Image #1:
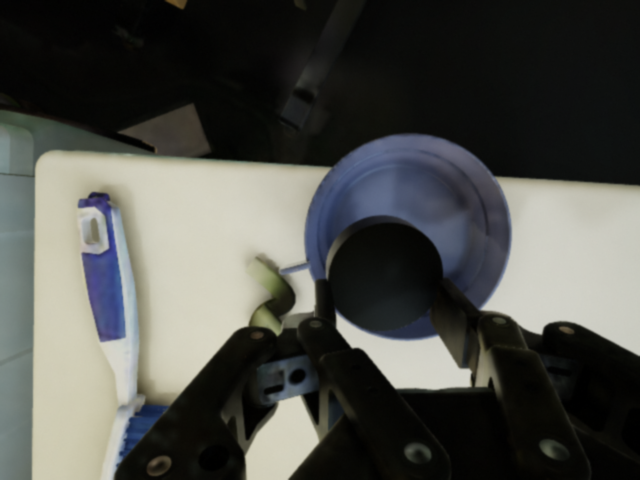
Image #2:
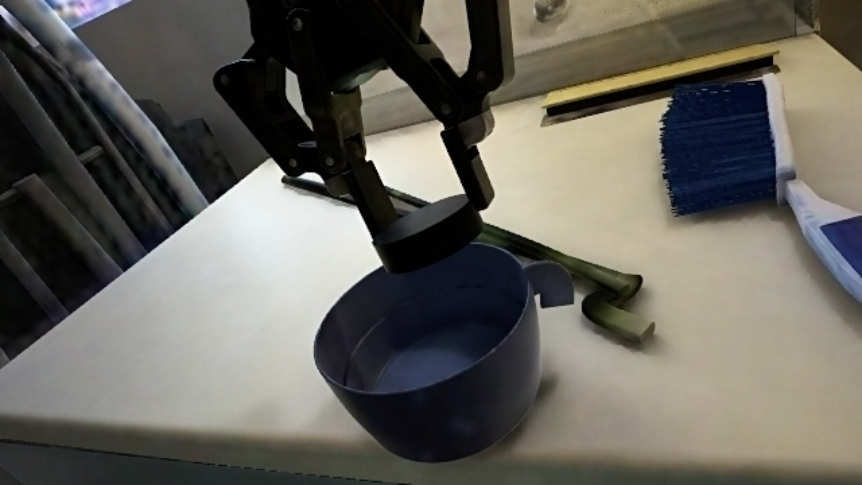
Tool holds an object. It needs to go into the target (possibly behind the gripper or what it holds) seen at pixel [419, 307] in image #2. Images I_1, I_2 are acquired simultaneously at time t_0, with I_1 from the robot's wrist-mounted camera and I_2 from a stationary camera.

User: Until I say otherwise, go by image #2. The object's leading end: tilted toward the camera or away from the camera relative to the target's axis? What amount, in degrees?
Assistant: 14° toward

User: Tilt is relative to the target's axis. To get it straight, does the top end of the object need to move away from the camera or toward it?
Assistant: Toward

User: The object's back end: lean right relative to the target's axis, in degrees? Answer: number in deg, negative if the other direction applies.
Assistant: -4

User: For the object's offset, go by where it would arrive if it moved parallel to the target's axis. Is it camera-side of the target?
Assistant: No.

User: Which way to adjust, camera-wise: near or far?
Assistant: Near.
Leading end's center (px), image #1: (379, 267)
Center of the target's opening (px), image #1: (405, 239)
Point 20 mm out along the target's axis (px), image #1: (409, 243)
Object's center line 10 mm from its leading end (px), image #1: (383, 275)
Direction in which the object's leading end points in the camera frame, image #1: [-0.05, -0.28, 0.96]
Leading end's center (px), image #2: (435, 246)
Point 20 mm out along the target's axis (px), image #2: (404, 273)
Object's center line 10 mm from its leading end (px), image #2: (425, 227)
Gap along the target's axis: 24.9 mm
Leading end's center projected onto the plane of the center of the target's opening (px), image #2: (451, 289)
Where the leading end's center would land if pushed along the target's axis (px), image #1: (377, 259)

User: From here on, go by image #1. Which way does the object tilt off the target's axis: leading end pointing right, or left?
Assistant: Left

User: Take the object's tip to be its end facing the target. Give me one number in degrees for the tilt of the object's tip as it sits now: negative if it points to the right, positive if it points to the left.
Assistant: +10°

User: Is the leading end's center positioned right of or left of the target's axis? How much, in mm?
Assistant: 14.1 mm left

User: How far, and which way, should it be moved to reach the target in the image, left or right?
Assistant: 14.1 mm right
